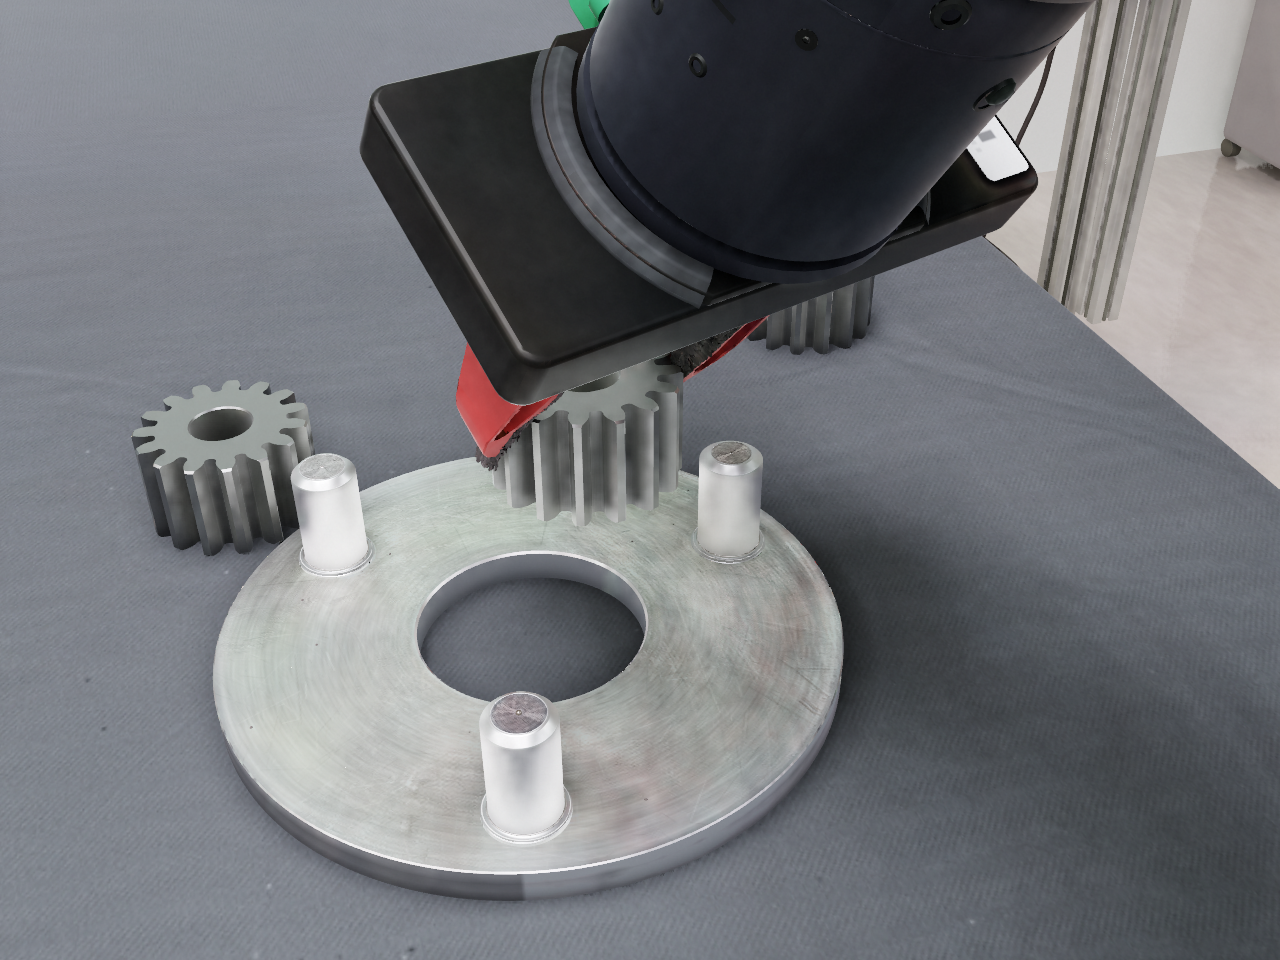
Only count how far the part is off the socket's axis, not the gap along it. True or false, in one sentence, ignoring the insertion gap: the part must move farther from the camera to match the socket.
False, it must not move farther from the camera.
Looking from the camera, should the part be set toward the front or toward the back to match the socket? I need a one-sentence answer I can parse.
It should be set toward the front.
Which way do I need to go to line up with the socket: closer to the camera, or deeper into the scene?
Closer to the camera.
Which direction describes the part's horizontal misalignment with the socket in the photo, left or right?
Right
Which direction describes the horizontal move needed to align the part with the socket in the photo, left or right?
Left
